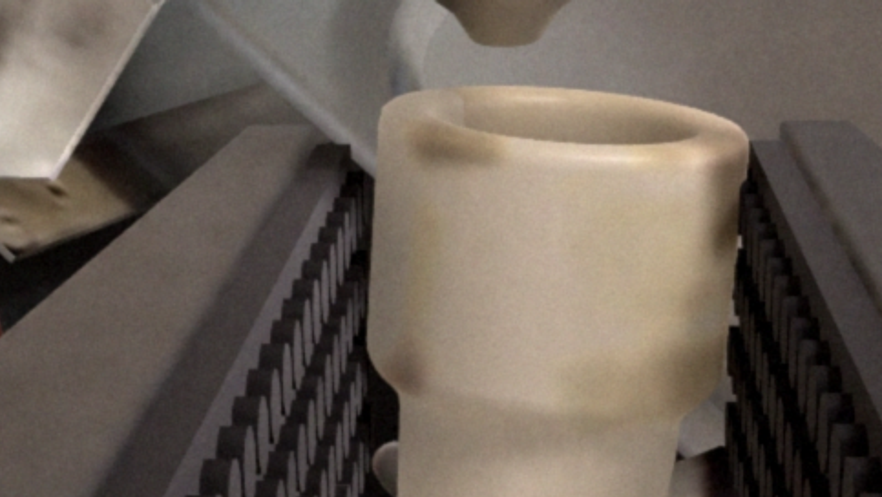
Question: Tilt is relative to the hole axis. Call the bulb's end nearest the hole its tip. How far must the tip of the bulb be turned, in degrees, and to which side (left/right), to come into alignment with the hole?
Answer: 5 degrees, left
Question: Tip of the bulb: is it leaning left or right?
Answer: Right.
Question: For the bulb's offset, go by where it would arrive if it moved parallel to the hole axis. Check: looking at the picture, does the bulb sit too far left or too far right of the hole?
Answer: Too far left
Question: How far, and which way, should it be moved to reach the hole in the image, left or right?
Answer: 3.7 mm right
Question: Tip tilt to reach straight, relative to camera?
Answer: 9° toward the camera.
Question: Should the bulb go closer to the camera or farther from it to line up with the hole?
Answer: Farther
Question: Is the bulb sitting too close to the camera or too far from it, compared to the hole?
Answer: Too close
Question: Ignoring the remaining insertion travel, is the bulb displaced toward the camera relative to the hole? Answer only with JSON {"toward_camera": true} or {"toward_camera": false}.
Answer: {"toward_camera": true}
